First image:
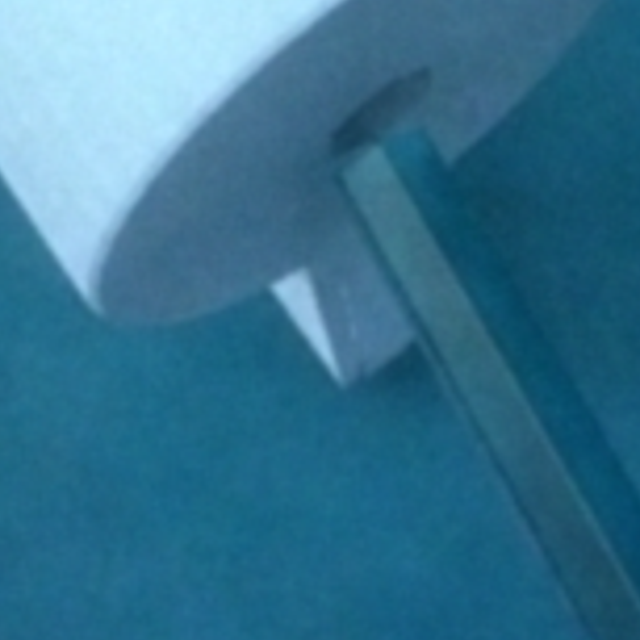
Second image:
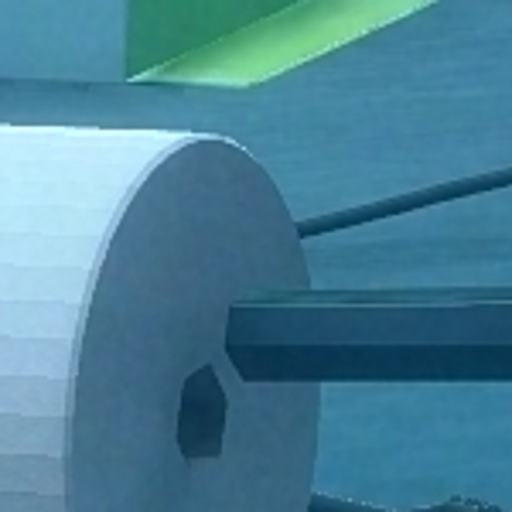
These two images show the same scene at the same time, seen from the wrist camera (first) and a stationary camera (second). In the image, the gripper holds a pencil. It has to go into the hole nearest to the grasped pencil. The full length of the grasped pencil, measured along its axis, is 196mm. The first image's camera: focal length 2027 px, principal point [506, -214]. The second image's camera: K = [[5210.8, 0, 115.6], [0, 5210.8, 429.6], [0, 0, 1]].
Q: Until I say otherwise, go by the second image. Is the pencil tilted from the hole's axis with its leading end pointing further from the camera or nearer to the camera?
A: Further
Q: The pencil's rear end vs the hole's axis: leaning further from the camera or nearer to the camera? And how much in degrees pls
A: Nearer, 7°
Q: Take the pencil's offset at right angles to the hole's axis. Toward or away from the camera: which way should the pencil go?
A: Away from the camera
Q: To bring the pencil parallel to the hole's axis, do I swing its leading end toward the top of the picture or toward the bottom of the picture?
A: Up
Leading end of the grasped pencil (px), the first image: [379, 159]
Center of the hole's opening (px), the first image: [381, 112]
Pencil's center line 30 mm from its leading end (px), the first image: [589, 529]
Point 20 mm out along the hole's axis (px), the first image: [538, 315]
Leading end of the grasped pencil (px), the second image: [247, 336]
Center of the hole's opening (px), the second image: [201, 420]
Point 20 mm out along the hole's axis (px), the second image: [402, 433]
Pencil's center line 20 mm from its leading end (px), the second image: [437, 334]
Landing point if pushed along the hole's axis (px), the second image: [195, 333]
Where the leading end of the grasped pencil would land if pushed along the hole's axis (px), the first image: [338, 106]
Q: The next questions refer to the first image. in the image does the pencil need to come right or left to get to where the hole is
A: right
